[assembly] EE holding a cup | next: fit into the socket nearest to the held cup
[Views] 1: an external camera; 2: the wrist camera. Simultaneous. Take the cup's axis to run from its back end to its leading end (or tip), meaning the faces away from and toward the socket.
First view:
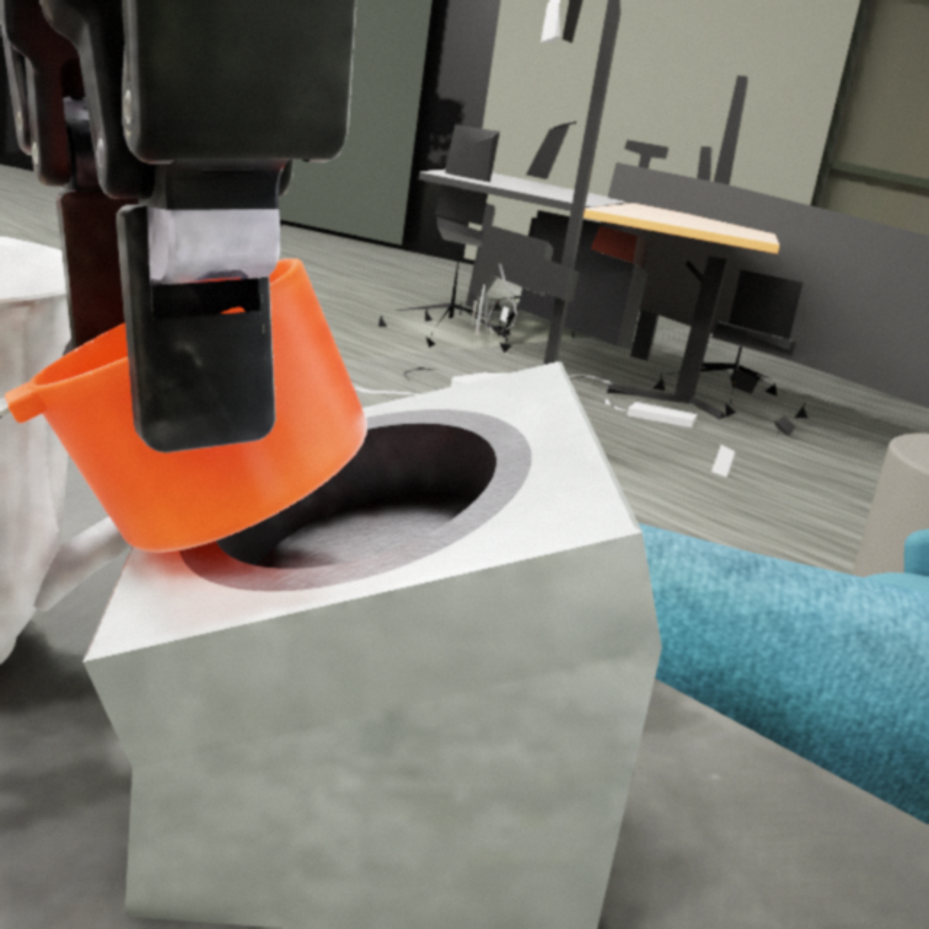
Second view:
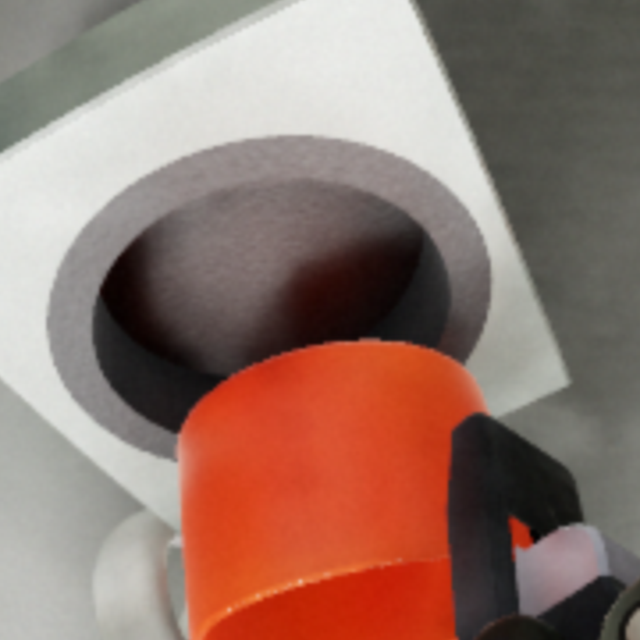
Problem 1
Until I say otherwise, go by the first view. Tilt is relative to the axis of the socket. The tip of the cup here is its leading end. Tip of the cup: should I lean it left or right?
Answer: Left.
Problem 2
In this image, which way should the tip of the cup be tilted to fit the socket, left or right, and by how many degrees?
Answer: Left, 8 degrees
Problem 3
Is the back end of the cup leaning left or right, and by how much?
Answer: Left, 8°
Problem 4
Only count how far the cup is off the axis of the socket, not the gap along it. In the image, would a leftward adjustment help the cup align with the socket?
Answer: No
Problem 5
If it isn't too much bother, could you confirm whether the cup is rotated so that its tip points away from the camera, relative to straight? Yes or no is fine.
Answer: No
